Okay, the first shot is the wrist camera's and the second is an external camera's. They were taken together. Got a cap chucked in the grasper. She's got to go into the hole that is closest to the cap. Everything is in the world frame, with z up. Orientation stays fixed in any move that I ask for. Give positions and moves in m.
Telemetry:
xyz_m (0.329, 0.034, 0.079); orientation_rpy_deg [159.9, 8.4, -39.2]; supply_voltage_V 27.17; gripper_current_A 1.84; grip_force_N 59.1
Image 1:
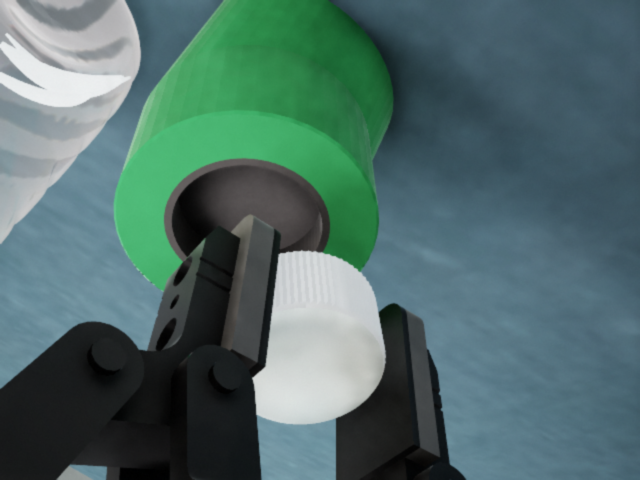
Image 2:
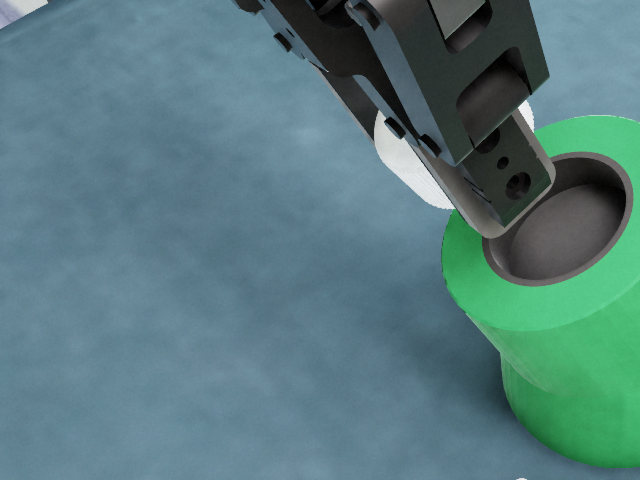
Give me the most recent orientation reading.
[159.9, 8.4, -39.2]
